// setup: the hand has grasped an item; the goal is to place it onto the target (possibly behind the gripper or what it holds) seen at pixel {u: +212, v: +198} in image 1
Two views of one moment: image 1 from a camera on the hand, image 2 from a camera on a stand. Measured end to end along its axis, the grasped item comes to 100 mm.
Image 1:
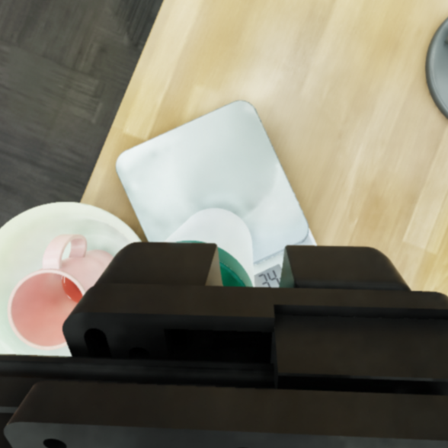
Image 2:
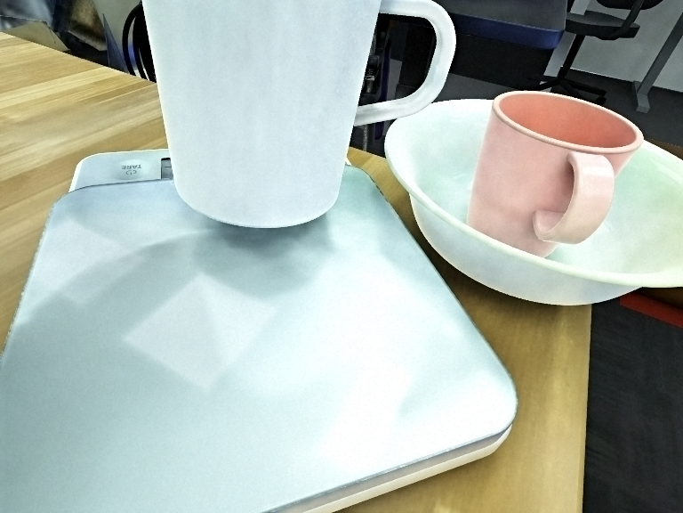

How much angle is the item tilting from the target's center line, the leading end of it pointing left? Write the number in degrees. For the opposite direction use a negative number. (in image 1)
-4
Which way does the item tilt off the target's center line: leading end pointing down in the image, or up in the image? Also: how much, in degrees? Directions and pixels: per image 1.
up, 4°
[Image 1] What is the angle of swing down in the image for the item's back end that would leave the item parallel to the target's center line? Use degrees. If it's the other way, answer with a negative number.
-4
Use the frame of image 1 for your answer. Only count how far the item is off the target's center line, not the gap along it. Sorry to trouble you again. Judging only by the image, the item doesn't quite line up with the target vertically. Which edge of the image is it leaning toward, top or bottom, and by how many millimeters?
Bottom, 38.4 mm
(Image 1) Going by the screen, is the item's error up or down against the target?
The error is down on the screen.
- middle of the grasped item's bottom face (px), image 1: (215, 243)
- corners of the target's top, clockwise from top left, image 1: (108, 157), (249, 93), (315, 238), (175, 303)
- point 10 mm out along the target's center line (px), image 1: (211, 199)
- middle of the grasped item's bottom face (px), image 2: (260, 184)
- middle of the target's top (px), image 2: (247, 277)
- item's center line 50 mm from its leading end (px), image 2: (263, 53)
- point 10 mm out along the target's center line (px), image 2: (245, 257)
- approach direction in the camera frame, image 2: [-0.09, 0.73, 0.67]
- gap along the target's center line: 15.7 mm
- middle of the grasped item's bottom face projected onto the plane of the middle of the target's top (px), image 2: (262, 214)
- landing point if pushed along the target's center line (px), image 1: (217, 237)
